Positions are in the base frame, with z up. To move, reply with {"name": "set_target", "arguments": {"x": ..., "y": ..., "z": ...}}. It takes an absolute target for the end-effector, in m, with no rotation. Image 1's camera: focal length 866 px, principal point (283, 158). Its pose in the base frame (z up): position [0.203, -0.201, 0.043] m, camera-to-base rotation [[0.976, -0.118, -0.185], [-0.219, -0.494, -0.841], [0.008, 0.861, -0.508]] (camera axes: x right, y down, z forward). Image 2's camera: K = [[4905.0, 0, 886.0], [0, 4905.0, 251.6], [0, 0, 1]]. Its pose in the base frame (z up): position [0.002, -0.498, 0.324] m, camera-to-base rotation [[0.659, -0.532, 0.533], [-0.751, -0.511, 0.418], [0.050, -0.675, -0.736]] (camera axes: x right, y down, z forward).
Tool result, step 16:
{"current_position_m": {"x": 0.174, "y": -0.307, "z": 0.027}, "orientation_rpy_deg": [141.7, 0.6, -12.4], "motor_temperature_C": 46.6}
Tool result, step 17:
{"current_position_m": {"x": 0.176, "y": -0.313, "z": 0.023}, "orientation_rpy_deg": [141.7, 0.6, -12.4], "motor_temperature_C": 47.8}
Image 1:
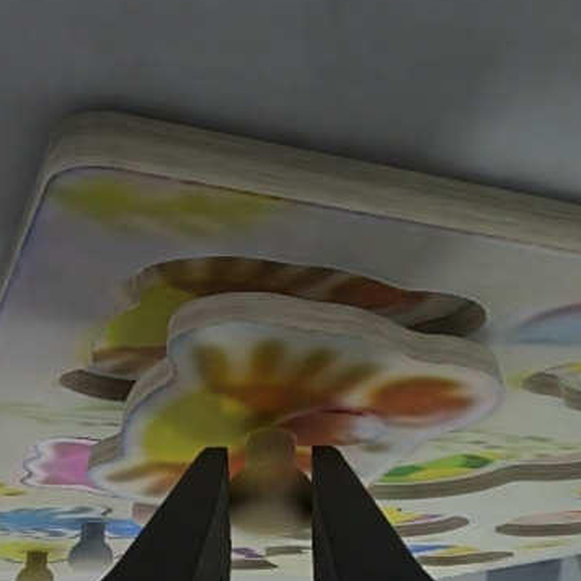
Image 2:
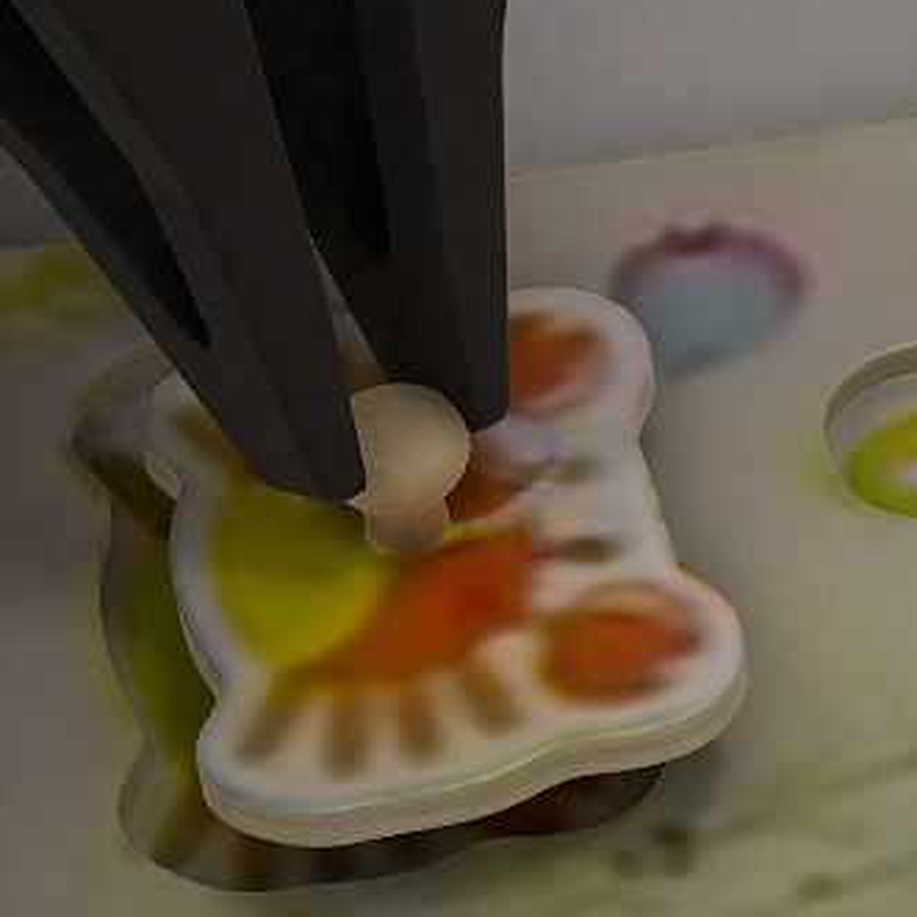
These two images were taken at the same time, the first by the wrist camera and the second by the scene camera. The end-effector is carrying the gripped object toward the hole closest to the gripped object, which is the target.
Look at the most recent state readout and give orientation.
[141.7, 0.6, -12.4]

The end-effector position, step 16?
{"x": 0.174, "y": -0.307, "z": 0.027}

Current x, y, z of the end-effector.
{"x": 0.176, "y": -0.313, "z": 0.023}
